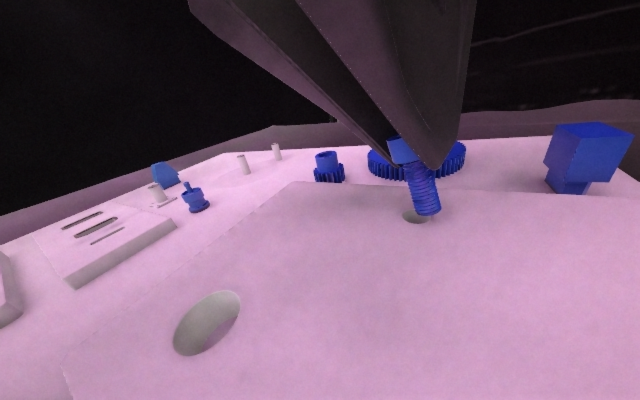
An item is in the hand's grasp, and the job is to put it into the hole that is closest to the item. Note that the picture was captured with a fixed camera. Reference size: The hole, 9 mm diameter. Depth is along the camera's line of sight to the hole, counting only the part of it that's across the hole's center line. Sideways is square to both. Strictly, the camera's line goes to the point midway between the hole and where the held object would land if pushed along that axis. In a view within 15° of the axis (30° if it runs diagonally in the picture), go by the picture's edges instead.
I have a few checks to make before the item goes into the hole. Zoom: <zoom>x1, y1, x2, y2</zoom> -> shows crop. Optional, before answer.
<zoom>350, 140, 470, 260</zoom>
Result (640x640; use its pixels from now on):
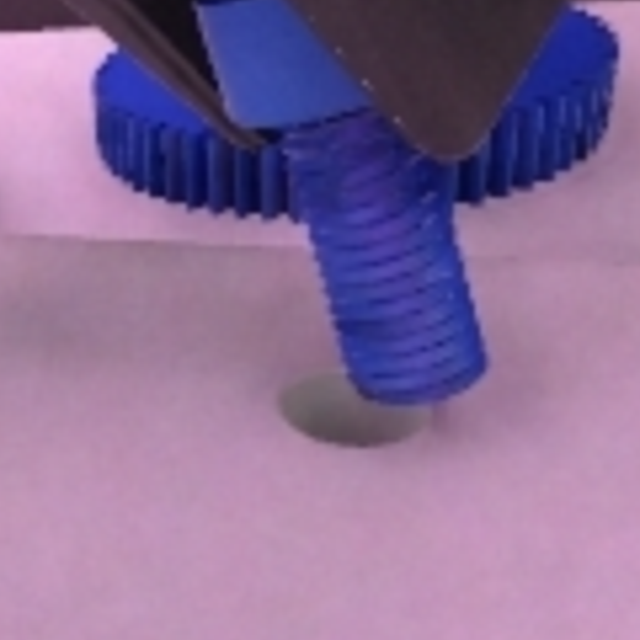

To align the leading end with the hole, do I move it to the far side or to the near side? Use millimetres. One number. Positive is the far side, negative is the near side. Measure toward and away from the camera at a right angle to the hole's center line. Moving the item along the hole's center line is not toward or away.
0

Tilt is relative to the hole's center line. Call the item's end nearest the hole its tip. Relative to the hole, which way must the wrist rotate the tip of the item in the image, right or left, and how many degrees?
Left, 16 degrees

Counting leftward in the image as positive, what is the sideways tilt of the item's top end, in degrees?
16°

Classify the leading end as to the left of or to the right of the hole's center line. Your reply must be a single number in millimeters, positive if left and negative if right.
-4

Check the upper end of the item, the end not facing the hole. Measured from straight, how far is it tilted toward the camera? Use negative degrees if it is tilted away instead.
-5°

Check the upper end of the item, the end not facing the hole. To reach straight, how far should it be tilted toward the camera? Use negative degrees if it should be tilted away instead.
5°
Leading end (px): [417, 373]
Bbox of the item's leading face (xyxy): [351, 342, 489, 407]
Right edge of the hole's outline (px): [428, 409]
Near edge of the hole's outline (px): [348, 443]
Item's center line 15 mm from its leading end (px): [358, 164]
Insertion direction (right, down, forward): [0.20, 0.86, 0.48]
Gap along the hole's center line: 3 mm
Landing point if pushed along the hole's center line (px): [415, 409]
